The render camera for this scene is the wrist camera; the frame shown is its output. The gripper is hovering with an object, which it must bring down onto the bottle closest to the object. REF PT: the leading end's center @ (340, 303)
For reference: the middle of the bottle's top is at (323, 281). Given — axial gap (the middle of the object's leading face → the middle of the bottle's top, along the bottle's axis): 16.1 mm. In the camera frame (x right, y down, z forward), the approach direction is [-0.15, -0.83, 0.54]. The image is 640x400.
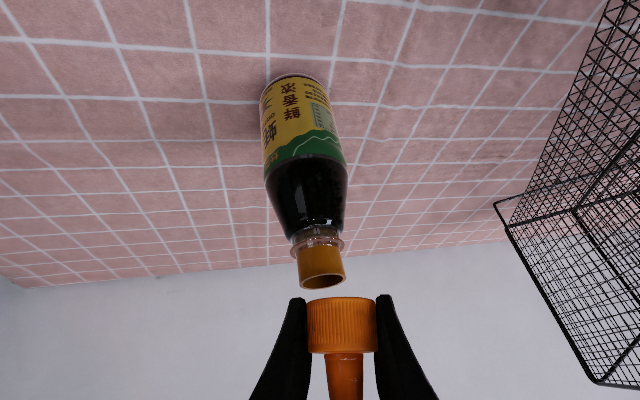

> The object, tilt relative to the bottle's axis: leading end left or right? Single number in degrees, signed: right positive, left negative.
8
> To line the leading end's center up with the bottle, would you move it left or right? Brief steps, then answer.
Leading end at (340, 303), bottle at (323, 281)
Gap along the axis ≈ 16.1 mm
Pushed straight on, it lands at (334, 269)
Its miss has a component of 13.2 px right
Scale that way ≈ 1.97 px/mm
Offset = 13.2 / 1.97 = 6.7 mm
So: left
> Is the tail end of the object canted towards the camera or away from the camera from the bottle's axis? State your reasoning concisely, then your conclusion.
If it were straight, the object would be seen about 77° from end-on
It's seen about 80° from end-on
Its tail end leans 80 - 77 = 3° away from the camera, so its leading end points towards the camera
So: away
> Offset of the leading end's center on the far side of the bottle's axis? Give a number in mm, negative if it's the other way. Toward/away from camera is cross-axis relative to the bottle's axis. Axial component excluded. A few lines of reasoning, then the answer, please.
Leading end at (340, 303), bottle at (323, 281)
Gap along the axis ≈ 16.1 mm
Pushed straight on, it lands at (334, 269)
Its miss has a component of 10.4 px towards the camera
Scale that way ≈ 0.63 px/mm
Offset = 10.4 / 0.63 = 16.5 mm
So: -16.5
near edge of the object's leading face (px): (339, 296)
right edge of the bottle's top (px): (346, 277)
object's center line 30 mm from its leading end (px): (344, 381)
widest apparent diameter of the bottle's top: 47 px
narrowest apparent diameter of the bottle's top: 15 px
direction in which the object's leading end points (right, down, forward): [-0.02, -0.87, 0.49]
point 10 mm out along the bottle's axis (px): (326, 301)
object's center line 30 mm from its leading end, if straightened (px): (354, 380)
